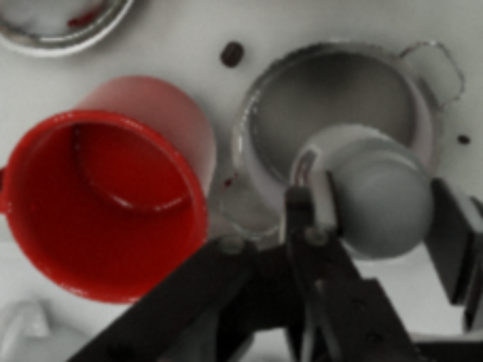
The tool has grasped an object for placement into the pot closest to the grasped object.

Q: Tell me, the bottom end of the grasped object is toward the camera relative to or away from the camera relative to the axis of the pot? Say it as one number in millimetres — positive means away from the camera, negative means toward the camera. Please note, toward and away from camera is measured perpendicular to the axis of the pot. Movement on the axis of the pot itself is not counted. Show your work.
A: Leading end at [349, 182], pot at [339, 147]
Gap along the axis ≈ 38.9 mm
Pushed straight in, it lands at [340, 146]
Its miss has a component of 0.2 px toward the camera
Scale that way ≈ 2.03 px/mm
Offset = 0.2 / 2.03 = 0.1 mm
Final answer: -0.1
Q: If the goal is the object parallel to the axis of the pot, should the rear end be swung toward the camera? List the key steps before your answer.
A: Leading end at [349, 182]
50 mm back along its center line: [373, 201]
If it were straight, that would be at [366, 248]
The difference has a component of 39.3 px toward the camera
At about 2.75 px/mm, that's 39.3 / 2.75 = 14.3 mm
Its rear end leans asin(14.3 / 50) = 17° that way, so its leading end points away from the camera
Final answer: no
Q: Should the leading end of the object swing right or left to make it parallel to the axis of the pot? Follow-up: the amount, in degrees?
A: right, 7 degrees
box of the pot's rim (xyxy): [240, 50, 434, 233]
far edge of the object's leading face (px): [365, 237]
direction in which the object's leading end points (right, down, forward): [-0.07, -0.02, 1.00]
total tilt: 18 degrees
